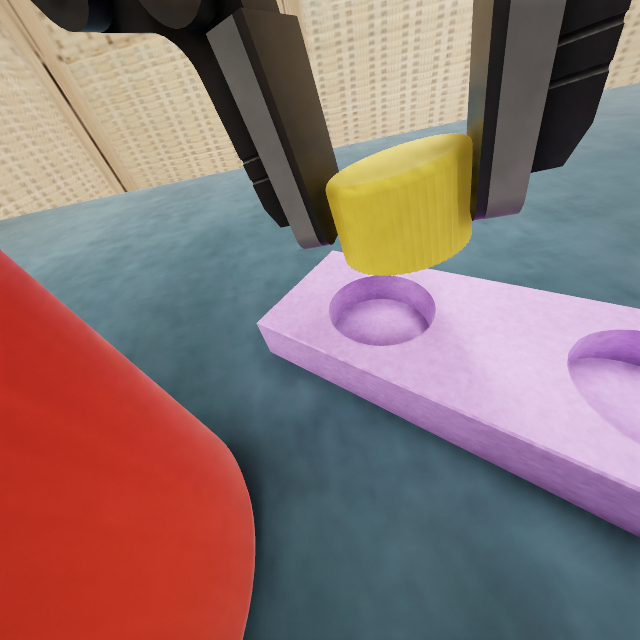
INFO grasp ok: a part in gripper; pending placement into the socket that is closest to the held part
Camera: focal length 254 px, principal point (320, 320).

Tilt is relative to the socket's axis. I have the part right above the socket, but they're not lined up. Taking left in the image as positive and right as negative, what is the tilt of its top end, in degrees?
10°
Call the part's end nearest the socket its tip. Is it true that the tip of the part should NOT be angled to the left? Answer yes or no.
no
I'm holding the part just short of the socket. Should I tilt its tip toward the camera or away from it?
Away from the camera.
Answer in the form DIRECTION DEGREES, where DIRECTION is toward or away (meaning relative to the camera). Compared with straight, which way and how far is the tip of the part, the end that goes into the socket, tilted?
toward 3
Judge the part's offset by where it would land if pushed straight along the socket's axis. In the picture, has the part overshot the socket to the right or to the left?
It has overshot to the right.
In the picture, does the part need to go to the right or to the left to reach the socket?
It needs to go to the left.
